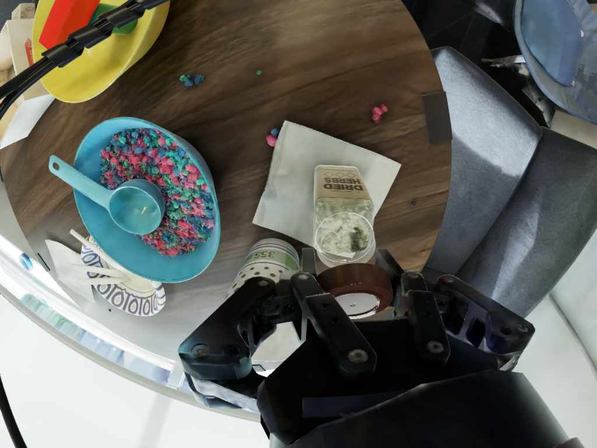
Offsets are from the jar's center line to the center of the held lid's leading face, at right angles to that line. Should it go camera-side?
Yes.
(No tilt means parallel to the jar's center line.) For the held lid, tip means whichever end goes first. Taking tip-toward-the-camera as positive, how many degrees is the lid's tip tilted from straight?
15.4 degrees
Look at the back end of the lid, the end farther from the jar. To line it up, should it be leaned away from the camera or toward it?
Toward it
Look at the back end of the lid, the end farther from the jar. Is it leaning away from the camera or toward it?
Away
